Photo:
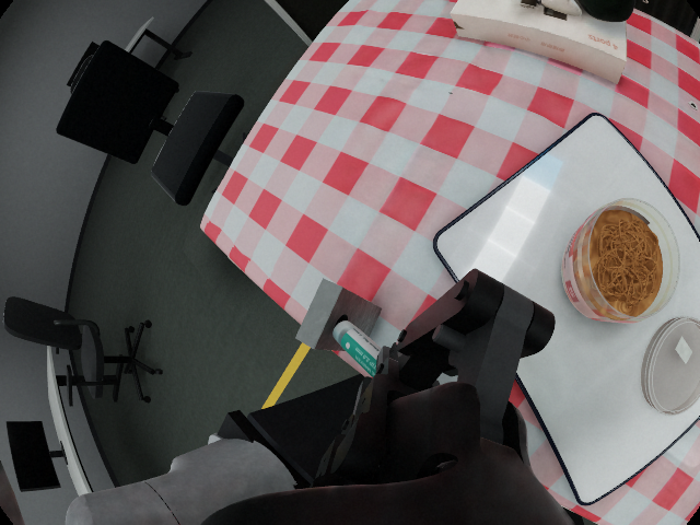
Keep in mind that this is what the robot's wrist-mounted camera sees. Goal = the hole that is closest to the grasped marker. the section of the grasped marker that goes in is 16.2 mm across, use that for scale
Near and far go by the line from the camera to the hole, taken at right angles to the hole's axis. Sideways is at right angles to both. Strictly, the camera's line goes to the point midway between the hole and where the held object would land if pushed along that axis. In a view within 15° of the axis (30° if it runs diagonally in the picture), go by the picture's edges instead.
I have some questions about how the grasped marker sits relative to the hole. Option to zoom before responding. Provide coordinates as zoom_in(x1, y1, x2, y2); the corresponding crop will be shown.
zoom_in(280, 280, 410, 410)
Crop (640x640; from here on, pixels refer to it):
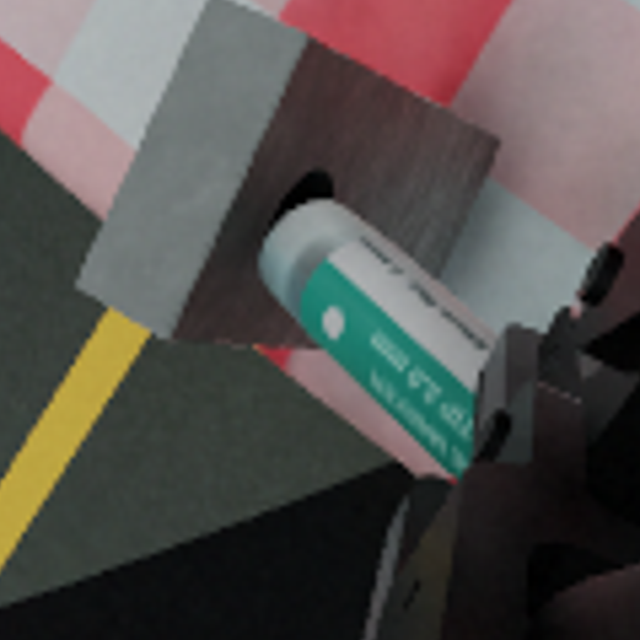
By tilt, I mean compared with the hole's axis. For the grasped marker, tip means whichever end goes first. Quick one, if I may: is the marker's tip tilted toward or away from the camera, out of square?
Away
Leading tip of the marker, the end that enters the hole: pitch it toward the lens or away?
Toward the lens
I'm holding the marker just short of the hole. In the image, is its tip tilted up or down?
Up
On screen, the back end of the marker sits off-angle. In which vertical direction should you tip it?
Up
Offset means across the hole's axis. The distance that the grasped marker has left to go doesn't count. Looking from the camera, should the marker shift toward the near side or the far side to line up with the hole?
Far side
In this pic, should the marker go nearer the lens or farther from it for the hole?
Farther
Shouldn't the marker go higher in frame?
Yes
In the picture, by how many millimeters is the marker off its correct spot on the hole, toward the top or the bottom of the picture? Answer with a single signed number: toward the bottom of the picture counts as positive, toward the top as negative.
+2.3 mm
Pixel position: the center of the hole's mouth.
[299, 223]
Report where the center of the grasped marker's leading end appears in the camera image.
[302, 243]
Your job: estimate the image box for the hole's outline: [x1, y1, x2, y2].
[263, 169, 333, 276]
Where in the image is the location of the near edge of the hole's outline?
[276, 211]
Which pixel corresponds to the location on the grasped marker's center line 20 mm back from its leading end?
[386, 322]
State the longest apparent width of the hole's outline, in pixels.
117 px
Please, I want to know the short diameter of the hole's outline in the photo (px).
50 px
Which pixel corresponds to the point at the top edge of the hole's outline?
[326, 170]
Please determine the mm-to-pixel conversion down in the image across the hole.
6.9
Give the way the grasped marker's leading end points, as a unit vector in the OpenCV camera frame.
[-0.56, -0.35, 0.75]
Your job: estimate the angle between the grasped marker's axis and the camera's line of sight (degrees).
48 degrees
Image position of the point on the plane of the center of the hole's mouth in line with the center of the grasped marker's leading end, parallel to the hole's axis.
[270, 227]
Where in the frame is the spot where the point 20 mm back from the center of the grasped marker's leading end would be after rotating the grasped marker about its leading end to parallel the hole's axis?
[425, 306]
